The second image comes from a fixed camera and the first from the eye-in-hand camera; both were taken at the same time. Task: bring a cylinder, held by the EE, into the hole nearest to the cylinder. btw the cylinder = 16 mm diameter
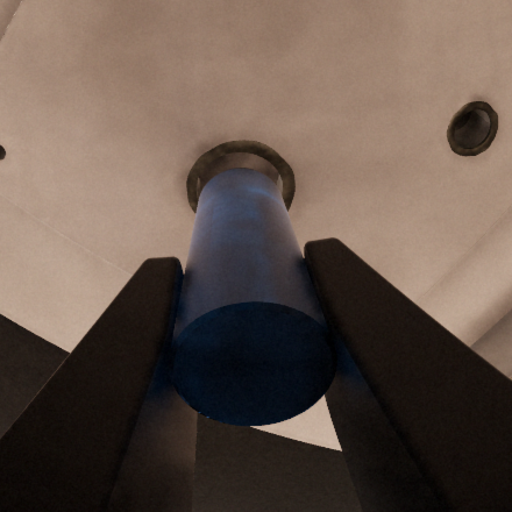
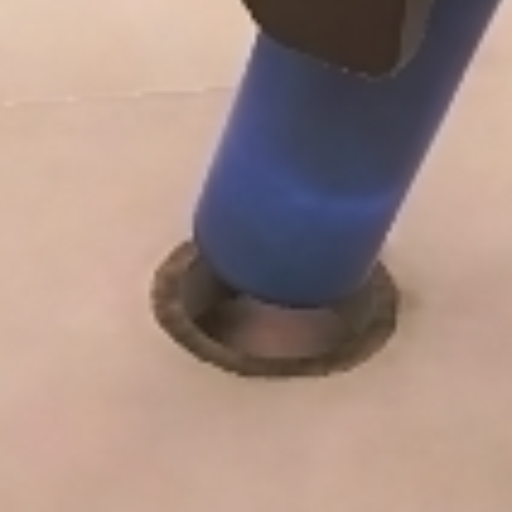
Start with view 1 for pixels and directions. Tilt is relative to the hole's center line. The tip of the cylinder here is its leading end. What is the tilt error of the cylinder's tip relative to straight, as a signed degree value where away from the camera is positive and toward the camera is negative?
+14°
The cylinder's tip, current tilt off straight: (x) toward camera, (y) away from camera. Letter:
y
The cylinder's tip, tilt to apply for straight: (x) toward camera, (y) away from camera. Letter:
x
